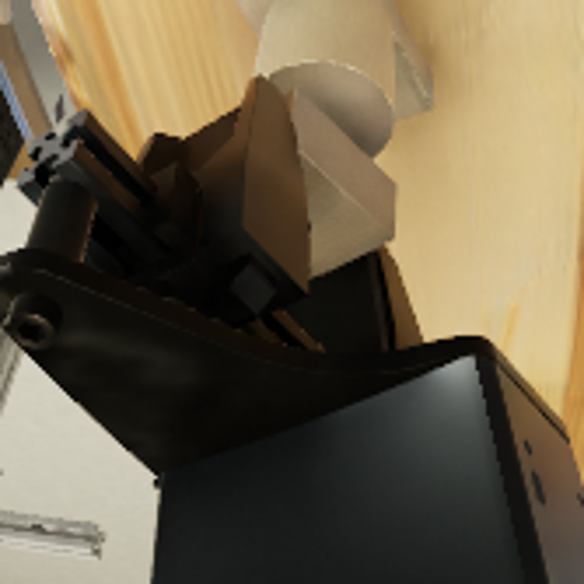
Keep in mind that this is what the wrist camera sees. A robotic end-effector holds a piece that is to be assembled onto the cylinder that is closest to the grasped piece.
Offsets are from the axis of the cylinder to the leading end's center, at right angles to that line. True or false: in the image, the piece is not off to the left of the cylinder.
False
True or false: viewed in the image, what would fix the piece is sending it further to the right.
True
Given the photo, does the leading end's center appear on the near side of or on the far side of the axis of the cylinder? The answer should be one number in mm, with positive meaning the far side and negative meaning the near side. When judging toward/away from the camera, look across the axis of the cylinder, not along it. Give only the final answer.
4.2
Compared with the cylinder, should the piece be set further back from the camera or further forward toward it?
Further forward
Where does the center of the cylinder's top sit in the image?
(320, 121)
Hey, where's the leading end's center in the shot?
(287, 172)
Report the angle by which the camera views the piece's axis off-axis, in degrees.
43.7
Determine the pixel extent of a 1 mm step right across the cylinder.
5.1
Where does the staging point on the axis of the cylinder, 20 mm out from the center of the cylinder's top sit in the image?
(313, 192)
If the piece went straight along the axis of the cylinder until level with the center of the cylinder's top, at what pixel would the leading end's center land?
(292, 134)
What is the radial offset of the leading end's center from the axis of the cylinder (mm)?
6.7
